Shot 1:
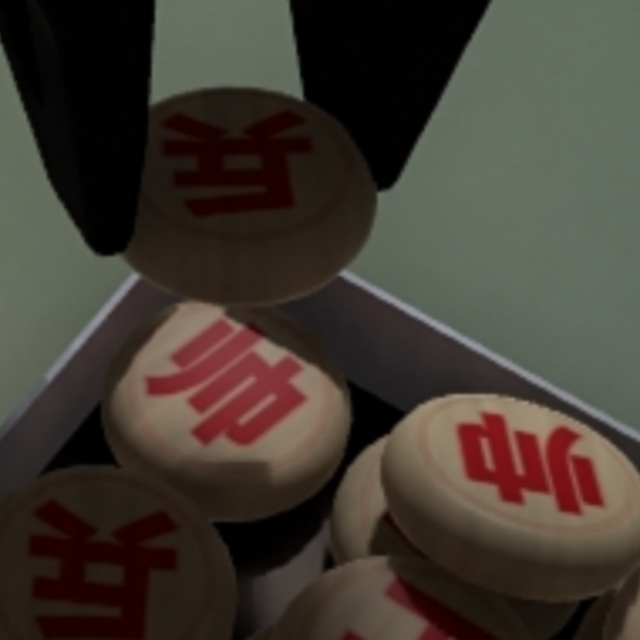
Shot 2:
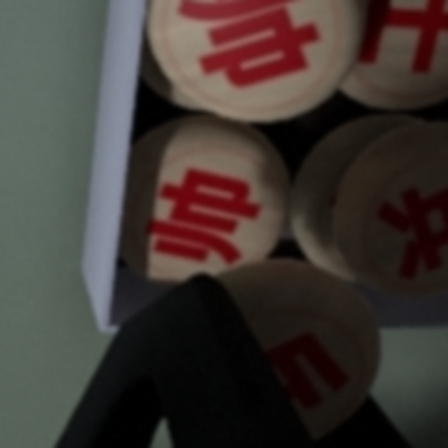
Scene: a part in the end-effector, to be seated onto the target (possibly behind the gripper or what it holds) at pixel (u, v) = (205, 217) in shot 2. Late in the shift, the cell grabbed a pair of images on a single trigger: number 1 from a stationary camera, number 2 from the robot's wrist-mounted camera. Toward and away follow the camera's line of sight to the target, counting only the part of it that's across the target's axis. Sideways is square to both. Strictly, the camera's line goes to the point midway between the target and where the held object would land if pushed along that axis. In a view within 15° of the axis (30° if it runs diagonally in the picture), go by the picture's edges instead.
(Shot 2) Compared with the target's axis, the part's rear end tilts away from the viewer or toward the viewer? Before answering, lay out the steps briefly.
Leading end at [263, 335]
10 mm back along its center line: [277, 392]
If it were straight, that would be at [287, 383]
The difference has a component of 4.3 px away from the viewer
At about 6.81 px/mm, that's 4.3 / 6.81 = 0.6 mm
Its rear end leans asin(0.6 / 10) = 3° that way, so its leading end points toward the viewer
Answer: Away
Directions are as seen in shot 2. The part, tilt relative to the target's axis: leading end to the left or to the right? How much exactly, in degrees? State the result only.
Right, 9°
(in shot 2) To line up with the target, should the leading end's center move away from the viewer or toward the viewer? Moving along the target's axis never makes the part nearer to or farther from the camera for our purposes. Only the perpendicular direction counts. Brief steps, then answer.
Shot 2: leading end at [263, 335], target at [205, 217]
Shot 1: leading end at [233, 224], target at [230, 385]
Let g be the gap along the axis, d the offset away from shot 2's camera, and s the offset to the right in shot 2
s ≈ -0.2 mm
In shot 2 it looks 16.0 mm out along the axis: 0.52 g + 0.86 d = 16.0
In shot 1 it looks 15.3 mm out along the axis: 0.57 g - 0.11 d - 0.81 s = 15.3
Solving: g = 27.0 mm, d = 2.3 mm
Answer: Toward
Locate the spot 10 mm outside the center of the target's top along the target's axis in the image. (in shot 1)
[240, 330]
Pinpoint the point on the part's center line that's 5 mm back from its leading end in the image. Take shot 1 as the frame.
[236, 185]
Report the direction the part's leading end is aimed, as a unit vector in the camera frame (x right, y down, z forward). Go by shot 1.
[0.00, 0.76, 0.65]
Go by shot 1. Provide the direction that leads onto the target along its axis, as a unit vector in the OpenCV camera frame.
[-0.05, 0.65, 0.76]
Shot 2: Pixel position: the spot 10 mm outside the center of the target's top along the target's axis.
[223, 252]
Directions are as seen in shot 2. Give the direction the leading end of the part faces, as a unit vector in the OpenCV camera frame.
[-0.11, -0.56, 0.82]
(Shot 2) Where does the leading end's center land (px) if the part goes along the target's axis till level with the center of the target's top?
[210, 231]
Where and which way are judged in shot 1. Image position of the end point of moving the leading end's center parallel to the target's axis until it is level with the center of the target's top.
[206, 381]
